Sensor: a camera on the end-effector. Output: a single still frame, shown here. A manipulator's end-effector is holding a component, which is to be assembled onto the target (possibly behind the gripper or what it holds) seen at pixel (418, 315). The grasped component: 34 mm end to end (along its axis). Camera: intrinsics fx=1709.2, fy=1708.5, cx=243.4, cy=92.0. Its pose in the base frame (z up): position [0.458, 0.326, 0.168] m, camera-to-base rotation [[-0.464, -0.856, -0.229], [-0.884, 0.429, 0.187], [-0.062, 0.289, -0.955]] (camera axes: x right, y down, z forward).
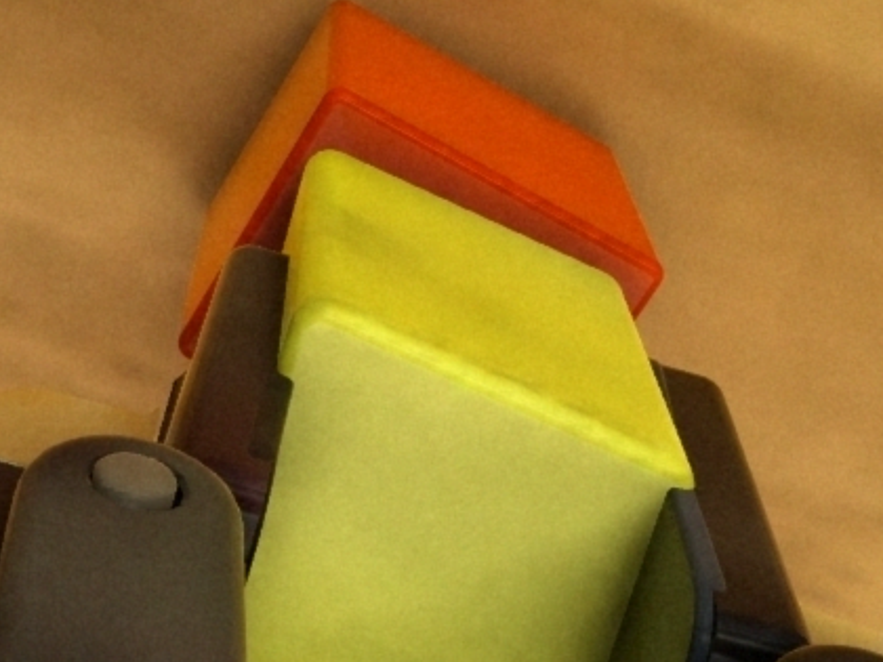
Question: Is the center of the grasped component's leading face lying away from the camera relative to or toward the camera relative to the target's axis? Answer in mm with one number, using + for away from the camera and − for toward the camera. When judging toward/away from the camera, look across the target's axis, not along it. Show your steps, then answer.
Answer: Leading end at [422, 363], target at [418, 315]
Gap along the axis ≈ 1.6 mm
Pushed straight on, it lands at [421, 355]
Its miss has a component of 39.7 px away from the camera
Scale that way ≈ 10.74 px/mm
Offset = 39.7 / 10.74 = 3.7 mm
Answer: 3.7

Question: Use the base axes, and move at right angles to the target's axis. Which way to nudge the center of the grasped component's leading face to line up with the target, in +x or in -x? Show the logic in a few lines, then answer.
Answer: Move right ≈ 0.0 mm, along [-0.37, -0.93, 0.00]
Move away from the camera ≈ -3.7 mm, along [-0.93, 0.37, 0.00]
x: 0.0 × -0.37 + -3.7 × -0.93 = 3.4 mm
Answer: +x

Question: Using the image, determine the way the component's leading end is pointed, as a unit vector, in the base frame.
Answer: [-0.03, 0.00, -1.00]

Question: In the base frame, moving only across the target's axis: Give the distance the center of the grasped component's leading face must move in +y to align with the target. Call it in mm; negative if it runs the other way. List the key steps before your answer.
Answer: Move right ≈ 0.0 mm, along [-0.37, -0.93, 0.00]
Move away from the camera ≈ -3.7 mm, along [-0.93, 0.37, 0.00]
y: 0.0 × -0.93 + -3.7 × 0.37 = -1.4 mm
Answer: -1.4

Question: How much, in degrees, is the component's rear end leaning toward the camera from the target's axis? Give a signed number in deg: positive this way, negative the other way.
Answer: 1

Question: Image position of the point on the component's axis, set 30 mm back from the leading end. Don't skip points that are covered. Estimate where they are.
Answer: [435, 548]

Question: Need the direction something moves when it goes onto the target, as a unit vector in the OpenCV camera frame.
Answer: [0.06, -0.29, 0.96]

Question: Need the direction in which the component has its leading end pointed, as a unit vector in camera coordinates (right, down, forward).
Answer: [0.07, -0.27, 0.96]

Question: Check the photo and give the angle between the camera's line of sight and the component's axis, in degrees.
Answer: 24°

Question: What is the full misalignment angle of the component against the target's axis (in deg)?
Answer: 1°
